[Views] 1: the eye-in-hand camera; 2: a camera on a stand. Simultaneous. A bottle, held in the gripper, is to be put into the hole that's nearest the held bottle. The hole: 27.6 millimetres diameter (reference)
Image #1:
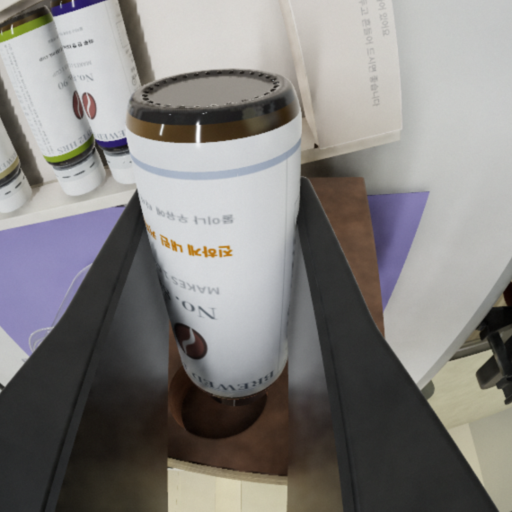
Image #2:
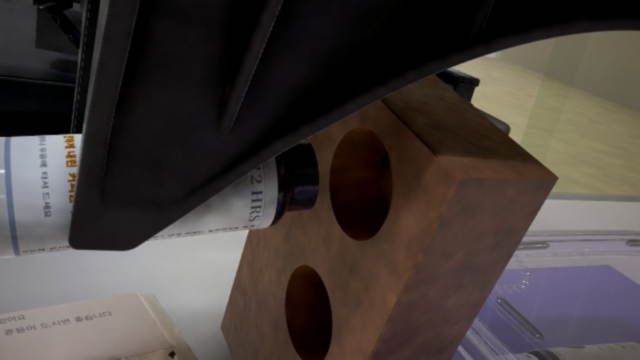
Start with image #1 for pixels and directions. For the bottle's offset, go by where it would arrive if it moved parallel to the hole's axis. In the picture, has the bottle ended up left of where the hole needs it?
No
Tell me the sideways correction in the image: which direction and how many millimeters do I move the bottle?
Left, 6.5 mm
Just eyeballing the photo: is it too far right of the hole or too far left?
It's too far right.
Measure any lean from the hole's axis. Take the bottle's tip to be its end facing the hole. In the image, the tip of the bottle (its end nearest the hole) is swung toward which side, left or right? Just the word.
left
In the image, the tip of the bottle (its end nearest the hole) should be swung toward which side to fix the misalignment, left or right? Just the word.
right
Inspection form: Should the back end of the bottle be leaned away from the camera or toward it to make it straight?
The back end should be leaned 5° toward the camera.
